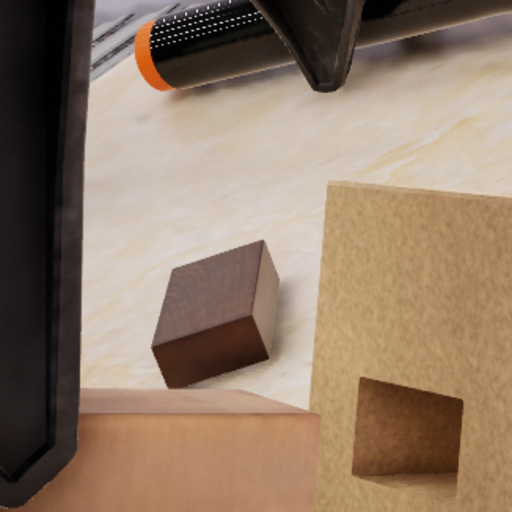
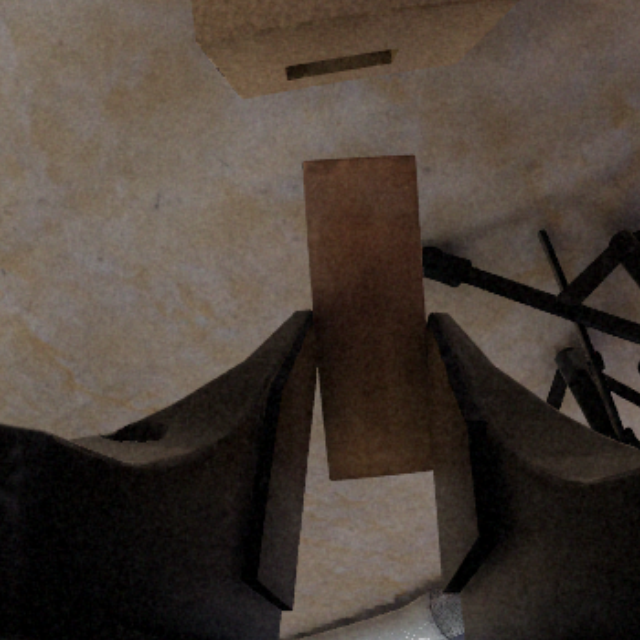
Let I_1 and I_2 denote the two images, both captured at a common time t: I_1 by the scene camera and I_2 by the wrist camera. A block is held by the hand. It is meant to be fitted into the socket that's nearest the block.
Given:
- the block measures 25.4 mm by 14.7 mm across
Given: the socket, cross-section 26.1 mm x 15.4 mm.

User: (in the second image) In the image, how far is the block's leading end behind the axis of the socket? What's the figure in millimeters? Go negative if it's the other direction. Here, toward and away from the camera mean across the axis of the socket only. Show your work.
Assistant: The second image: leading end at [357, 159], socket at [340, 64]
The first image: leading end at [278, 452], socket at [405, 438]
Let g be the gap along the axis, d the offset away from the second image's camera, and s the offset to the right in the second image
s ≈ 0.0 mm
In the second image it looks 22.3 mm out along the axis: 0.98 g + 0.21 d = 22.3
In the first image it looks 1.5 mm across the axis (down is positive): 1.0 d + 0.1 s = 1.5
Solving: g = 22.4 mm, d = 1.5 mm
=> 1.5

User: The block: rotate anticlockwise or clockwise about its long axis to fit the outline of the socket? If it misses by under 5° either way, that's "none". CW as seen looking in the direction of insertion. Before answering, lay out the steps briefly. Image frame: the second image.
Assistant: Across its leading end, its midline runs from [303, 162] to [411, 156]
Matched to the socket, that would run from [303, 162] to [411, 156]
So it's rolled about 0°
=> none

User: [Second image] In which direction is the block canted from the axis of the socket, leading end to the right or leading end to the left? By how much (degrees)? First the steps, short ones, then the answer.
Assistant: Leading end at [357, 159]
50 mm back along its center line: [371, 368]
If it were straight, that would be at [395, 365]
The difference has a component of 24.3 px to the left
At about 4.15 px/mm, that's 24.3 / 4.15 = 5.9 mm
Its rear end leans asin(5.9 / 50) = 7° that way, so its leading end points to the right
=> 7° right

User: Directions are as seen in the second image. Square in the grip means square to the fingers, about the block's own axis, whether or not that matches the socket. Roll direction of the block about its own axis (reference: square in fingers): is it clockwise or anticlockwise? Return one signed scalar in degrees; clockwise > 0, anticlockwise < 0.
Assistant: 6
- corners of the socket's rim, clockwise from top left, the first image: [359, 376], [463, 399], [455, 506], [351, 475]
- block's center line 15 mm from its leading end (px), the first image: [180, 453]
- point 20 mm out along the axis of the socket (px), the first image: [293, 441]
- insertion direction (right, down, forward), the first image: [0.78, 0.07, 0.63]
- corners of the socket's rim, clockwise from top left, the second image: [283, 67], [399, 48], [392, 63], [287, 80]
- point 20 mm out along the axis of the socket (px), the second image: [355, 148]
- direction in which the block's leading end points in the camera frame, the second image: [-0.06, -1.00, -0.04]
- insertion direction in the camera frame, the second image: [-0.18, -0.98, -0.05]
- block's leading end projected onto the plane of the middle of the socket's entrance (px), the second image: [341, 66]
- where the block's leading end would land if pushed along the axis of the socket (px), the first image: [405, 449]

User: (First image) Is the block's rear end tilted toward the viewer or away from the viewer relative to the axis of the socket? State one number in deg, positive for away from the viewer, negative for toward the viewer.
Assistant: 7

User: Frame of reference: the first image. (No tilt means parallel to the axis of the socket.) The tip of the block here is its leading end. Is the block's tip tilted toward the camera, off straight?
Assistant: Yes.
